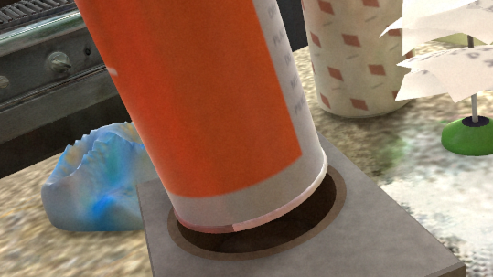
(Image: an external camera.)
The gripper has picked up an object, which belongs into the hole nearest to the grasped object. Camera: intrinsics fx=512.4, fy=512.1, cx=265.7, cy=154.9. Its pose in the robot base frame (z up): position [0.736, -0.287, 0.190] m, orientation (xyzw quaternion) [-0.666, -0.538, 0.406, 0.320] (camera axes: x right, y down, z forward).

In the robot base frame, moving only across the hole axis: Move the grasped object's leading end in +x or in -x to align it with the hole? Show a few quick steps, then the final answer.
Move right ≈ 0.4 mm, along [-0.06, 1.00, 0.00]
Move away from the camera ≈ -3.0 mm, along [-1.00, -0.06, 0.00]
x: 0.4 × -0.06 + -3.0 × -1.0 = 3.0 mm
Answer: +x

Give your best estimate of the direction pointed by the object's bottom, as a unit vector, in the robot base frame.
[0.03, 0.11, -0.99]

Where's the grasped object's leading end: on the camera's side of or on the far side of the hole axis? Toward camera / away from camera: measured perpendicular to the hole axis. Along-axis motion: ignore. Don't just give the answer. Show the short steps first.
Bottom at (250, 183), hole at (255, 199)
Gap along the axis ≈ 6.5 mm
Pushed straight in, it lands at (253, 196)
Its miss has a component of 3.9 px away from the camera
Scale that way ≈ 1.29 px/mm
Offset = 3.9 / 1.29 = 3.0 mm
Answer: Far side

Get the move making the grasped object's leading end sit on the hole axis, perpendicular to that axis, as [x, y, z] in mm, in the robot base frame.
[3.0, 0.6, 0.0]

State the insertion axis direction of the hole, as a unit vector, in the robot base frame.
[0.00, 0.00, -1.00]

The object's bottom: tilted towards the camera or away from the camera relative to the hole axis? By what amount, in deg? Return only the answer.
Towards, 2 deg

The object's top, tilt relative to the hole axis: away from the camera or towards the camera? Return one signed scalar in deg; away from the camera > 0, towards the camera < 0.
+2

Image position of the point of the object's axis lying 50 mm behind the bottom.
(206, 71)

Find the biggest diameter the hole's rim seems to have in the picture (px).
163 px

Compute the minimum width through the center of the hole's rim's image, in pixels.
88 px

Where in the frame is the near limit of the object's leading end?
(261, 226)

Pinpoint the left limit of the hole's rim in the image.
(176, 220)

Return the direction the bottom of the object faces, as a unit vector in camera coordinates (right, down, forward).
[0.31, 0.84, 0.44]

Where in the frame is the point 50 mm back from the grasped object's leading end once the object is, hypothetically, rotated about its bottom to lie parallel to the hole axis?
(221, 68)

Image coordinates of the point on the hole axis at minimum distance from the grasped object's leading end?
(252, 186)
